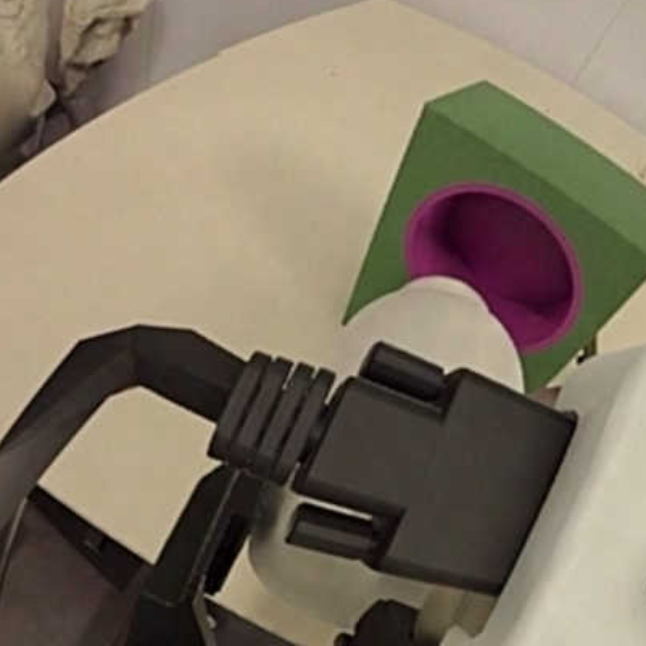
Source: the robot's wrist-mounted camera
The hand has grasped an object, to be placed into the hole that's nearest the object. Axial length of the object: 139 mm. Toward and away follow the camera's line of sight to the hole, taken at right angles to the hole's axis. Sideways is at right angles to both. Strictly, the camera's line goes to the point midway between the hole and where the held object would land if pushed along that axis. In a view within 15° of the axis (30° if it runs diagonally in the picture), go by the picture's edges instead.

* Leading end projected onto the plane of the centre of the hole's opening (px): (448, 308)
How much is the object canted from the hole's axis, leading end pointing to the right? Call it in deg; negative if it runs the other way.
-16
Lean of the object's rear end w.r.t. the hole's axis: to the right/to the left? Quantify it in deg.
Right, 16 degrees
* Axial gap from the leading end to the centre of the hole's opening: 9 mm
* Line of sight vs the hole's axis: 38 degrees
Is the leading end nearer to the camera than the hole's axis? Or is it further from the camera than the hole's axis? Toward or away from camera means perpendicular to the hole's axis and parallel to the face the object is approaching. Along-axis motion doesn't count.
Further
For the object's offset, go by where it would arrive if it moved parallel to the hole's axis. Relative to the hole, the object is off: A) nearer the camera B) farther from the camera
B
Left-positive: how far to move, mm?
-3 mm
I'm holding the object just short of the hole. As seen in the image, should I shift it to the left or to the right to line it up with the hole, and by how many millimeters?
To the right, 3 mm
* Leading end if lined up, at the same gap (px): (479, 284)
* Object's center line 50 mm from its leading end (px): (422, 391)
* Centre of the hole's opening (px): (488, 274)
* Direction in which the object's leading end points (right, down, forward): [0.16, -0.70, 0.69]
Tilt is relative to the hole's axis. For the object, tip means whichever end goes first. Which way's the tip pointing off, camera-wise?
Away from the camera.
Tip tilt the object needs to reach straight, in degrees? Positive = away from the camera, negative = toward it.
-13°
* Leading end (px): (439, 318)
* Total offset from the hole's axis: 31 mm
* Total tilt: 20 degrees
